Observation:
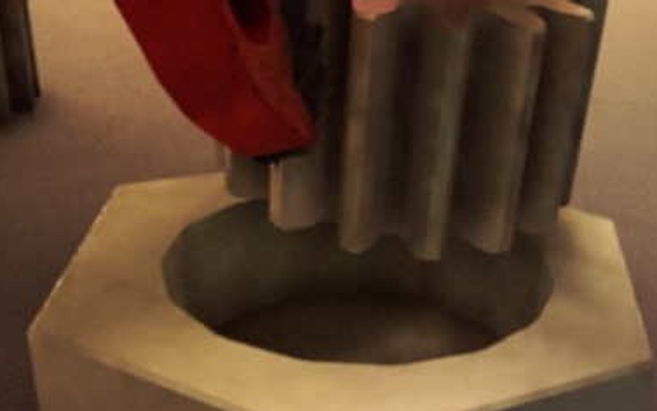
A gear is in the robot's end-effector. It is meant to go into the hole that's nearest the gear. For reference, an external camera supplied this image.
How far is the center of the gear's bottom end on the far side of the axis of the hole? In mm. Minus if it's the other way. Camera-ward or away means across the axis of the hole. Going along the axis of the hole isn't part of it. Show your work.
Lower end at (397, 174), hole at (362, 265)
Gap along the axis ≈ 5.2 mm
Pushed straight in, it lands at (395, 213)
Its miss has a component of 52.8 px away from the camera
Scale that way ≈ 3.61 px/mm
Offset = 52.8 / 3.61 = 14.6 mm
Answer: +14.6
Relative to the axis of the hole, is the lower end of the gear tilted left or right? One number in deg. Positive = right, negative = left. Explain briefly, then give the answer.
Lower end at (397, 174)
20 mm back along its center line: (412, 9)
If it were straight, that would be at (403, 5)
The difference has a component of 9.6 px right
At about 9.04 px/mm, that's 9.6 / 9.04 = 1.1 mm
Its back end leans asin(1.1 / 20) = 3° that way, so its lower end points left
Answer: -3
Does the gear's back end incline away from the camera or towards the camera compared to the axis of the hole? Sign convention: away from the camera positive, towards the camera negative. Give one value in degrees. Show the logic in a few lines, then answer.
If it were straight, the gear would be seen about 68° from end-on
It's seen about 65° from end-on
Its back end leans 68 - 65 = 3° towards the camera, so its lower end points away from the camera
Answer: -3
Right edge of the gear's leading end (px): (567, 193)
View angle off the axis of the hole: 64°
